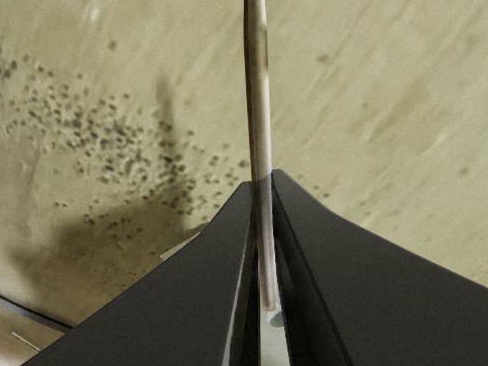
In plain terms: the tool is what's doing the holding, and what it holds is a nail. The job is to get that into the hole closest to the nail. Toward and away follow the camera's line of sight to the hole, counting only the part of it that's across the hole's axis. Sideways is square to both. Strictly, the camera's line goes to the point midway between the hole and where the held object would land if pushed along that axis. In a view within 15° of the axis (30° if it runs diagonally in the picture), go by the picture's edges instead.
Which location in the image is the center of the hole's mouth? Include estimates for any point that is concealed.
(279, 315)

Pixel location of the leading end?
(269, 306)

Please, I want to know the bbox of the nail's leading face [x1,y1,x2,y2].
[261, 300, 278, 313]

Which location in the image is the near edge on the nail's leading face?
(273, 312)

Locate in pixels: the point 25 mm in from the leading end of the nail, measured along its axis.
(266, 253)

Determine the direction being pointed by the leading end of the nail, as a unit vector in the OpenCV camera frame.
[0.01, 0.91, 0.41]

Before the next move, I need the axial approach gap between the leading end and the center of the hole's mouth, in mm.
13.8

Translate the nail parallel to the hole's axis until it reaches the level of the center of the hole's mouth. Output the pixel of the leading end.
(280, 324)

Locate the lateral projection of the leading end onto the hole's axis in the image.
(269, 298)

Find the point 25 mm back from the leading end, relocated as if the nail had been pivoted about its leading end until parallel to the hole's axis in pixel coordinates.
(245, 265)

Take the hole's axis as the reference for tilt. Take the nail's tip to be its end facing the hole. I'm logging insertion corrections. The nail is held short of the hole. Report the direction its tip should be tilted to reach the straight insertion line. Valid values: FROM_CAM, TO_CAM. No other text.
FROM_CAM

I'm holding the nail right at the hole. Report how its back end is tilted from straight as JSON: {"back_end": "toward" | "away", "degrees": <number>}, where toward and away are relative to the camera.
{"back_end": "away", "degrees": 2}

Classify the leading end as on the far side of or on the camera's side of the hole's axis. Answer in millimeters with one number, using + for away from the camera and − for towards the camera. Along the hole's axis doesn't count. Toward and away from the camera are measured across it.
-3.1

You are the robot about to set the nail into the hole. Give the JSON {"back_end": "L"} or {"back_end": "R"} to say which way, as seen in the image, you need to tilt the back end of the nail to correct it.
{"back_end": "L"}

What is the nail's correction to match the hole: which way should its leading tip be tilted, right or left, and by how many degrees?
Right, 15 degrees

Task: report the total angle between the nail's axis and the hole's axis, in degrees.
15
